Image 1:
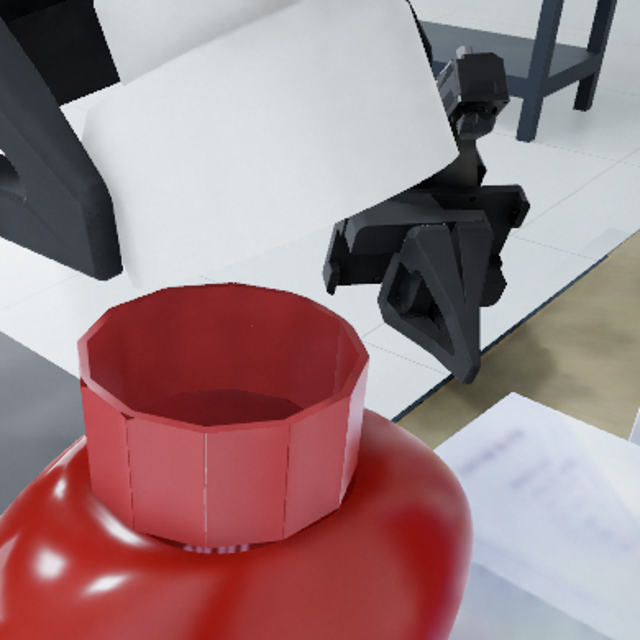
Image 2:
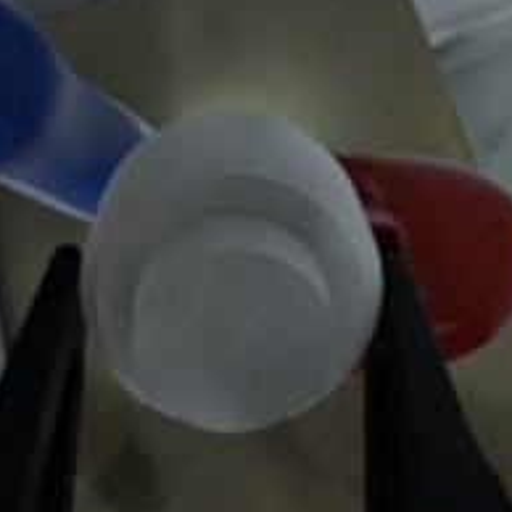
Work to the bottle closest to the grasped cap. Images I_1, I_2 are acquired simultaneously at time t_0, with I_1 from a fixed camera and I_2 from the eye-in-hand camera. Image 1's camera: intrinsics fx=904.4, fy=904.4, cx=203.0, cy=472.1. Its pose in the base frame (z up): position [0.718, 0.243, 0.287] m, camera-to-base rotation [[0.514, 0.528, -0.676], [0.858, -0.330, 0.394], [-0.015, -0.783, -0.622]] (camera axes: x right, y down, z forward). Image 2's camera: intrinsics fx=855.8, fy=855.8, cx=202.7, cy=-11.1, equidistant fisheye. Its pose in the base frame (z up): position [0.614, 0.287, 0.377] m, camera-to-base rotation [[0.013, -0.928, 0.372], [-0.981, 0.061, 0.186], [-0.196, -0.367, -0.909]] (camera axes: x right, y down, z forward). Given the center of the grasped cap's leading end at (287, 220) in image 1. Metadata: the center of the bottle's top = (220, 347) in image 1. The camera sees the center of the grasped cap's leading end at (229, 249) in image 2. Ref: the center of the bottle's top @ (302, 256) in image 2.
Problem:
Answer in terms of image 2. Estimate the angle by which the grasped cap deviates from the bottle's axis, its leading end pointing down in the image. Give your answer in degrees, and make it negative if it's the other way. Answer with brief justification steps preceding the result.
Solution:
Leading end at (229, 249)
30 mm back along its center line: (231, 334)
If it were straight, that would be at (191, 232)
The difference has a component of 101.6 px down in the image
At about 7.53 px/mm, that's 101.6 / 7.53 = 13.5 mm
Its back end leans asin(13.5 / 30) = 27° that way, so its leading end points up in the image
So: -27
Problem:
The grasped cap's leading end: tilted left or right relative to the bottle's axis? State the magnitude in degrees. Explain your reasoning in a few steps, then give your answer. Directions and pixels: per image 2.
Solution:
Leading end at (229, 249)
30 mm back along its center line: (231, 334)
If it were straight, that would be at (191, 232)
The difference has a component of 34.7 px right
At about 7.56 px/mm, that's 34.7 / 7.56 = 4.6 mm
Its back end leans asin(4.6 / 30) = 9° that way, so its leading end points left
So: left, 9°
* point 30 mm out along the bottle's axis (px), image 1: (219, 129)
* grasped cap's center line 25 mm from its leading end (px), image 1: (217, 28)
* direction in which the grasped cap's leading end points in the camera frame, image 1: [0.38, 0.87, 0.31]
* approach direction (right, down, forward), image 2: [0.20, 0.37, 0.91]
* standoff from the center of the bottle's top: 16.2 mm
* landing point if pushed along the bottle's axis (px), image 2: (244, 256)
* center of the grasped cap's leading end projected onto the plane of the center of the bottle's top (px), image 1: (283, 327)
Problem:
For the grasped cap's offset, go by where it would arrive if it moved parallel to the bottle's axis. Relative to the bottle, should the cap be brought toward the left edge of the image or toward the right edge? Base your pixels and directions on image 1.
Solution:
It should be brought toward the left edge.
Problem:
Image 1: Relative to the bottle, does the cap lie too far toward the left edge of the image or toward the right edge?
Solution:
It lies too far toward the right edge.
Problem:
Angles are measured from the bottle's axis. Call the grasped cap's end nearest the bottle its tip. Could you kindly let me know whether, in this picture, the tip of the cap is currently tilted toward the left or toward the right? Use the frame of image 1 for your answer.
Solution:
The tip is tilted toward the right.
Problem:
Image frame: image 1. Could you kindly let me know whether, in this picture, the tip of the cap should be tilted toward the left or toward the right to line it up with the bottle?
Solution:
The tip should be tilted toward the left.
